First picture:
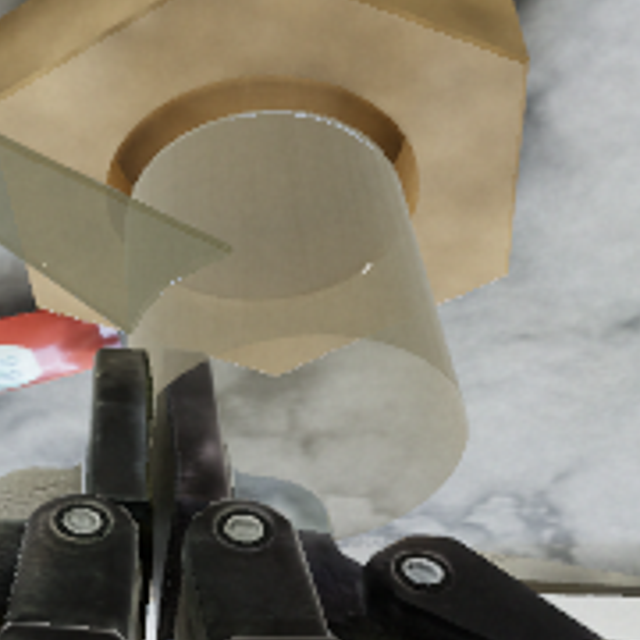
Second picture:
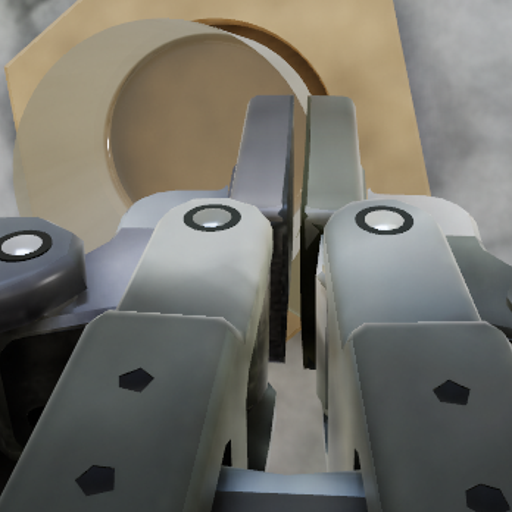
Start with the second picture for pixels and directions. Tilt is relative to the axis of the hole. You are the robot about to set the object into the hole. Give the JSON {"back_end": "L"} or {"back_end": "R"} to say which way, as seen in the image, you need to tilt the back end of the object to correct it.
{"back_end": "R"}

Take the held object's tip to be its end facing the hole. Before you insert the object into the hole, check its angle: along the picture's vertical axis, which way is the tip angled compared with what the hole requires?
Up

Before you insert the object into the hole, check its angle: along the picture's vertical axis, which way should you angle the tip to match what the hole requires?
Down
